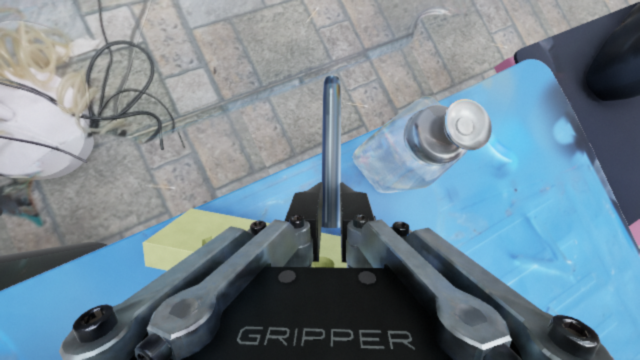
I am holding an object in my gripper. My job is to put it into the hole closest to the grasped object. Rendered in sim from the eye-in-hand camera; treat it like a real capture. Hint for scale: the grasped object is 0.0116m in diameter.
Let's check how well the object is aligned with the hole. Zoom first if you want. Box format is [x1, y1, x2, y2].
[230, 130, 400, 300]
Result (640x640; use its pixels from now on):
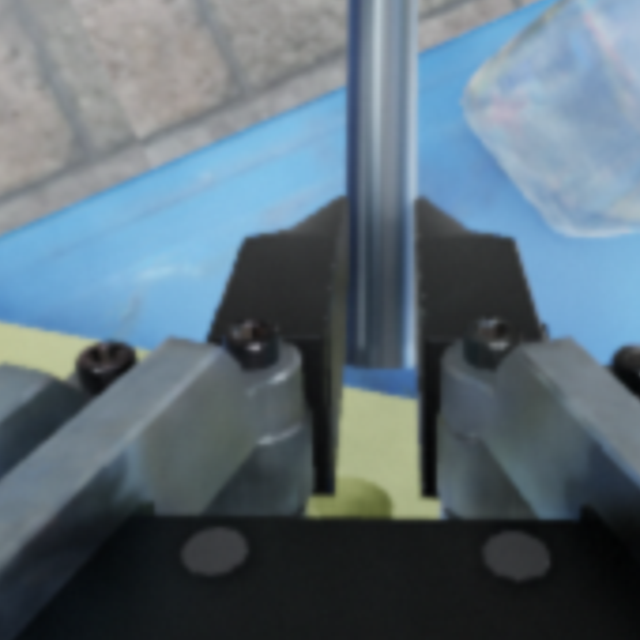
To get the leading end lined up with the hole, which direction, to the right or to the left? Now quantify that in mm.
0 mm
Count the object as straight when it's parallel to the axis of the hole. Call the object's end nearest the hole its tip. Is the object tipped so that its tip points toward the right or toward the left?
Its tip points toward the right.
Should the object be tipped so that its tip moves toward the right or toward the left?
Its tip should move toward the left.
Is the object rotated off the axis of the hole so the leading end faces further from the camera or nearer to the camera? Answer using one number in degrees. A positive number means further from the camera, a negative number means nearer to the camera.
-22
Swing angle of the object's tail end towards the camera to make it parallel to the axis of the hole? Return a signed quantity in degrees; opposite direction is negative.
22
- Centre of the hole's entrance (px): (353, 502)
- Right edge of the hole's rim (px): (393, 510)
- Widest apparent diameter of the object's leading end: 73 px
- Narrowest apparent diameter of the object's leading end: 10 px
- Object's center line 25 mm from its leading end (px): (381, 206)
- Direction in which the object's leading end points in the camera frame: [-0.01, 1.00, -0.05]
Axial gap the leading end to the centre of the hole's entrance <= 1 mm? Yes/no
No
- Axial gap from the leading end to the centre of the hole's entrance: 27 mm
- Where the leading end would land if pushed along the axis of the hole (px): (354, 503)
